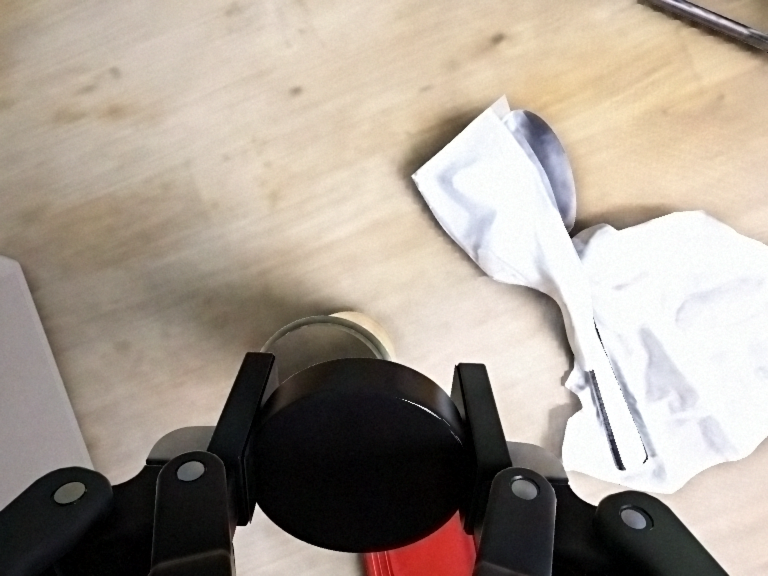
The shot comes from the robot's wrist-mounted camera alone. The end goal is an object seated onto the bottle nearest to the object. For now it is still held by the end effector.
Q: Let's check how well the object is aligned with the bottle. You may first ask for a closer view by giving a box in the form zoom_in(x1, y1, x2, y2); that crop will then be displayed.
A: zoom_in(190, 196, 570, 576)
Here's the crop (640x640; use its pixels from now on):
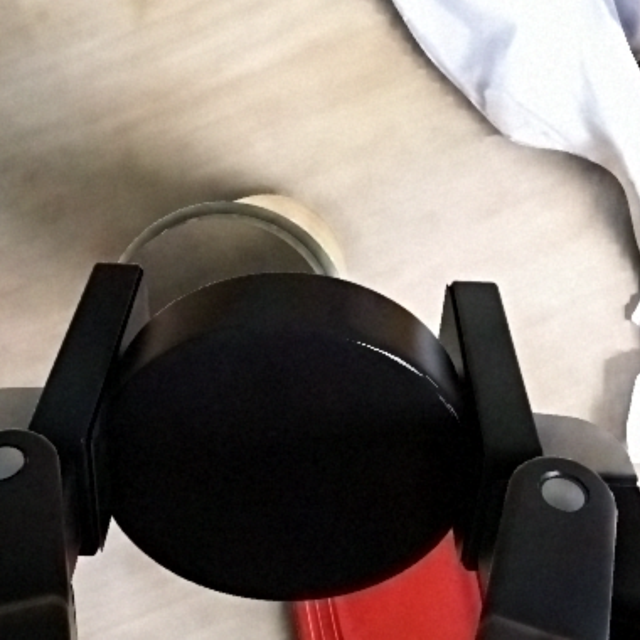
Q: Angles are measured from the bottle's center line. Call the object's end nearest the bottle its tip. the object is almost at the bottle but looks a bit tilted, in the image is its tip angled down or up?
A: its tip is angled up.
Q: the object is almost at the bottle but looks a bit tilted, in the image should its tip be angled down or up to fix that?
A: its tip should be angled down.
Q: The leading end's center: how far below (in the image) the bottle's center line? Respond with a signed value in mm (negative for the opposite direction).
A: 3.0
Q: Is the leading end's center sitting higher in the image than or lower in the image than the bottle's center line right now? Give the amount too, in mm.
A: 3.0 mm lower
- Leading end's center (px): (287, 416)
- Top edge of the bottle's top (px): (217, 218)
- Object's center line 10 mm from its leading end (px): (284, 470)
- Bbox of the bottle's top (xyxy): [100, 219, 335, 455]
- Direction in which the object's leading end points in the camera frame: [0.00, -0.45, 0.89]
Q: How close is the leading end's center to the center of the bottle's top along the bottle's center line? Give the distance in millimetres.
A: Hard to tell when looking along the axis: probably 28 to 47 mm. A look from the side would help.
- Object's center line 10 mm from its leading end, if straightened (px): (281, 437)
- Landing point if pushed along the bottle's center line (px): (304, 353)
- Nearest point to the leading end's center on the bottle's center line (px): (172, 394)
